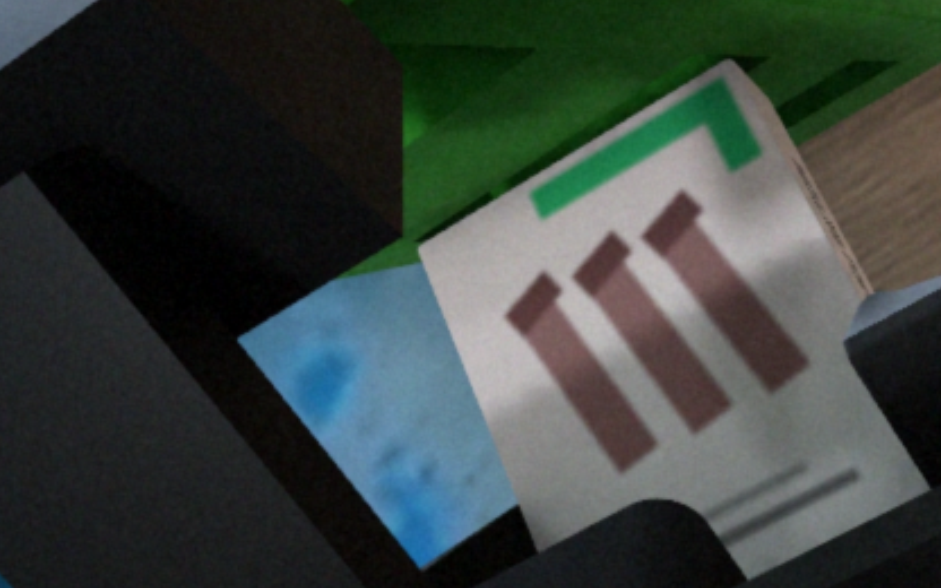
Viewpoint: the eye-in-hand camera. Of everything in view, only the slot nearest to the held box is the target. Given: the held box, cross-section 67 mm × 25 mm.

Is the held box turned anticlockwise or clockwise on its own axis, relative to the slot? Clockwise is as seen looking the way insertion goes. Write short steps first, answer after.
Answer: Across its leading end, its midline runs from [449, 256] to [749, 76]
Matched to the slot, that would run from [480, 260] to [727, 63]
So it's rolled about 17° clockwise
Final answer: Clockwise
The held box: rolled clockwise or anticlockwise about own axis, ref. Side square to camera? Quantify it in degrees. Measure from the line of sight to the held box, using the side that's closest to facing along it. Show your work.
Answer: Across its leading end, its midline runs from [449, 256] to [749, 76]
Square to the camera, that would run from [429, 246] to [757, 93]
So it's rolled about 15° anticlockwise
Final answer: Anticlockwise, 15°
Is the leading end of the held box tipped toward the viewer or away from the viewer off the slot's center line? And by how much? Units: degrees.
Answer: Away, 10°
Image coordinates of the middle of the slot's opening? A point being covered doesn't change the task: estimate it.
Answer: [587, 152]
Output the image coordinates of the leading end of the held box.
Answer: [594, 169]
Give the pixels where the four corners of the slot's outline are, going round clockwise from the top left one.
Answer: [411, 243], [694, 53], [771, 56], [506, 226]
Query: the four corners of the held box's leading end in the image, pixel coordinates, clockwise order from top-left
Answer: [413, 246], [729, 54], [767, 95], [480, 266]
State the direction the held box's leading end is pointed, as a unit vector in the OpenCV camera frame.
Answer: [-0.42, -0.85, 0.33]
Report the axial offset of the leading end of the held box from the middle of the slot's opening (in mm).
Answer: 3.7 mm
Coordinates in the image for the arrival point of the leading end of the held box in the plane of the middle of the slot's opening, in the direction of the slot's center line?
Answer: [586, 151]
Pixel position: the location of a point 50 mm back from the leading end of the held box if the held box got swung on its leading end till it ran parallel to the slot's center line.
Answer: [711, 417]
